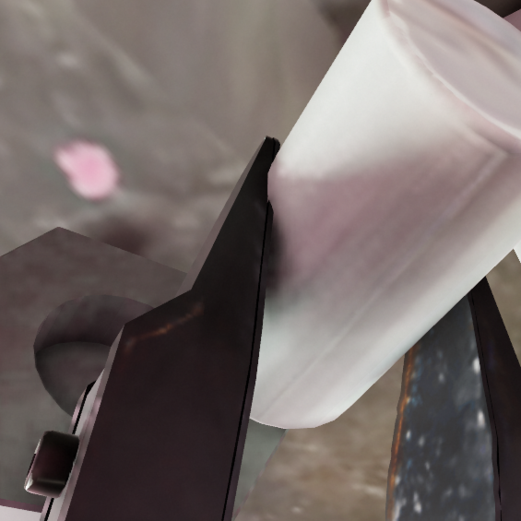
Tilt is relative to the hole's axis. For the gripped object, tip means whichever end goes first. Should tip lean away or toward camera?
toward
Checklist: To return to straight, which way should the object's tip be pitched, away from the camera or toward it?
The tip should be pitched 10° toward the camera.
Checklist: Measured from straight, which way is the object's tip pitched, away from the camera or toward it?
The tip is pitched 10° away from the camera.
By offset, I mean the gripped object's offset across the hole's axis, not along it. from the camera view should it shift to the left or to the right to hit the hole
to the left
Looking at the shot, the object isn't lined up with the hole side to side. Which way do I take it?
Left
